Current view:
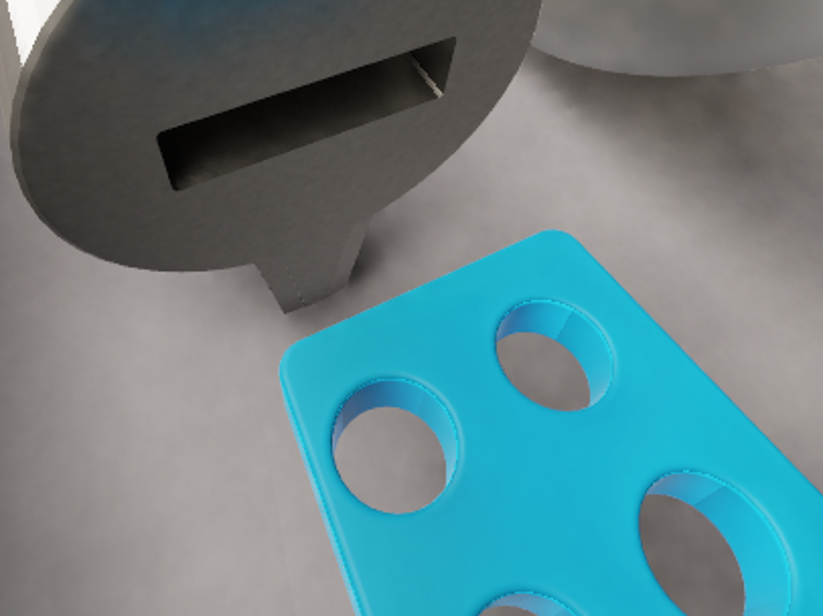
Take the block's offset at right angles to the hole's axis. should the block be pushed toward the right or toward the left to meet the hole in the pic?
toward the right
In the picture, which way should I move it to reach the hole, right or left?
right
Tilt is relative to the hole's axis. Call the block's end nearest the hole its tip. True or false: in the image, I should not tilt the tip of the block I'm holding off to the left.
True
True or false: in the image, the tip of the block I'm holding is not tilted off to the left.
False
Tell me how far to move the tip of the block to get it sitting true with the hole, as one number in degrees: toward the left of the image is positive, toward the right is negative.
-2°
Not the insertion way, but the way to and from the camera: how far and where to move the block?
2.4 mm closer to the camera
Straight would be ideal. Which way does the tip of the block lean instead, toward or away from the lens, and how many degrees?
Away from the lens, 5°
